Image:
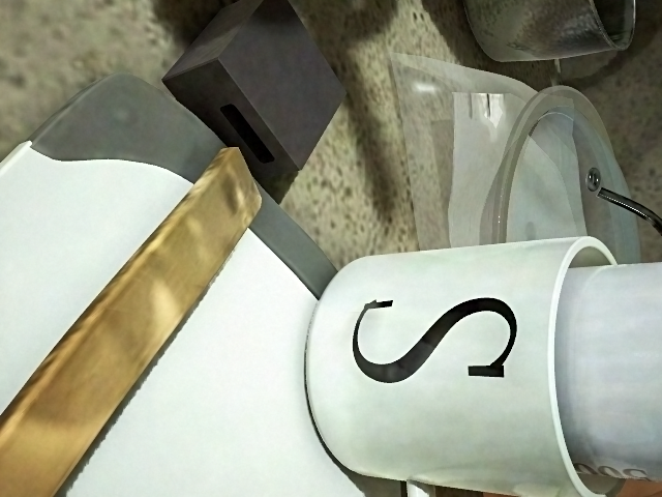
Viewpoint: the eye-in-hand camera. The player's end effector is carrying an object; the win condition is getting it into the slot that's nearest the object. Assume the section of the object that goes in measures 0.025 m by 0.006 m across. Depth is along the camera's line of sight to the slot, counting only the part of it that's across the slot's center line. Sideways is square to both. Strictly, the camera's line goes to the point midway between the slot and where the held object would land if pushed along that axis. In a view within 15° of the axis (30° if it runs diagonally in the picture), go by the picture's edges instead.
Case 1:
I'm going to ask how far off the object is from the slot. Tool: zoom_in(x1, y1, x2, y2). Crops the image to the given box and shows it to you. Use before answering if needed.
zoom_in(10, 70, 410, 470)
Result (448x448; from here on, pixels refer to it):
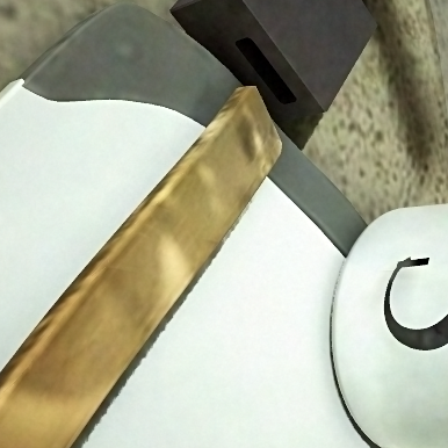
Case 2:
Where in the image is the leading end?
[262, 116]
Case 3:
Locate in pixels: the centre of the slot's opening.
[266, 72]
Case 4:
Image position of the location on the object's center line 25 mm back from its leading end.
[233, 155]
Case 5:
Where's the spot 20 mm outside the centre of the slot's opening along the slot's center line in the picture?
[237, 114]
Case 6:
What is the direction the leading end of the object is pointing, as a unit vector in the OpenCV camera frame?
[0.24, -0.54, 0.81]
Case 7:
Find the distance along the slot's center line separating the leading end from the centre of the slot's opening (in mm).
11.5
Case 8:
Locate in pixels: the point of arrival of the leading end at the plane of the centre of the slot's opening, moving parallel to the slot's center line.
[278, 92]
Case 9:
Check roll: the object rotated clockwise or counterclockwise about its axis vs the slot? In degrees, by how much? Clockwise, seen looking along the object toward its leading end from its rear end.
8° clockwise
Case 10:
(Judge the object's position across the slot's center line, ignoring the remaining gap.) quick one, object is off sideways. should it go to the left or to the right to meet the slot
to the left
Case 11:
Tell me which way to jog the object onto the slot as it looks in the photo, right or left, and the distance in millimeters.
Left, 6.8 millimeters
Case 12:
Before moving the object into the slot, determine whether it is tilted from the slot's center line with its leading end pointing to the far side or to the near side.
far side
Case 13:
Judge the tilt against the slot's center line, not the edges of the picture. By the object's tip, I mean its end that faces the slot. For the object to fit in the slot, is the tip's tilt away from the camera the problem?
Yes
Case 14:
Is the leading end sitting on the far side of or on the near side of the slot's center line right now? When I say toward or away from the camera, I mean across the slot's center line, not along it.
far side
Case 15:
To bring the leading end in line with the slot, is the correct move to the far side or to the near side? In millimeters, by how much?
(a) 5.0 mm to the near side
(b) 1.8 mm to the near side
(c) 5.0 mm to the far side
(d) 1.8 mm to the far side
a
